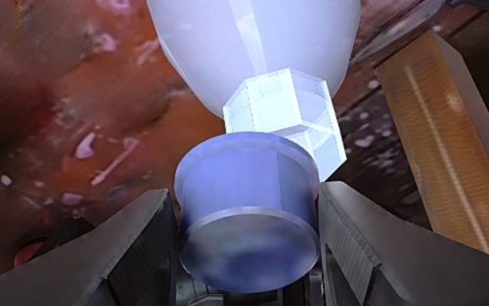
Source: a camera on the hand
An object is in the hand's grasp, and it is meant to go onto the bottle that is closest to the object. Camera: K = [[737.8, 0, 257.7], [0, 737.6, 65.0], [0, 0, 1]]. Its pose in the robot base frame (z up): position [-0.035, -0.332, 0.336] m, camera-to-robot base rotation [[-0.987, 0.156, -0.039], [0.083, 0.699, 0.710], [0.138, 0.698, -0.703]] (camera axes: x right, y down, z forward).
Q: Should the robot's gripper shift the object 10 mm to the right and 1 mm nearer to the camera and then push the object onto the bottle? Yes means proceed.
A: No. Swing the object's back end 5.4 deg to the right and 4.7 deg further from the camera, pivoting on its leading end. Then make that move, and slide it straight on.
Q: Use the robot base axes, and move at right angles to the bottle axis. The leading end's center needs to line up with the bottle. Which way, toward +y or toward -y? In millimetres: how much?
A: 2 mm -y
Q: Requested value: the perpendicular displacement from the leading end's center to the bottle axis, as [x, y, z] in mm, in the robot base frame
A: [-10.4, -1.9, 0.0]
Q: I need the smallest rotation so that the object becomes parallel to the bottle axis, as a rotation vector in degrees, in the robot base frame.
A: [-4, -6, 0]
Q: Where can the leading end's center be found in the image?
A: [247, 181]
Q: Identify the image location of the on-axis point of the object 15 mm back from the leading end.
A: [248, 235]
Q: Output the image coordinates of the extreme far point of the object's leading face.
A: [256, 225]
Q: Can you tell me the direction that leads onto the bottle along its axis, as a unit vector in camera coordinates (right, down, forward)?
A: [-0.14, -0.70, 0.70]
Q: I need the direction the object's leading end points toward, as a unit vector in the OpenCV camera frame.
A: [-0.03, -0.65, 0.76]
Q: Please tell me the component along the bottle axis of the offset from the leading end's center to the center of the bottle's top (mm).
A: 3
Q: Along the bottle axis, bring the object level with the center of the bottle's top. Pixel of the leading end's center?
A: [245, 171]
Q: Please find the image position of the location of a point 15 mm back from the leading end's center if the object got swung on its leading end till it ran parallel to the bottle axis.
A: [256, 238]
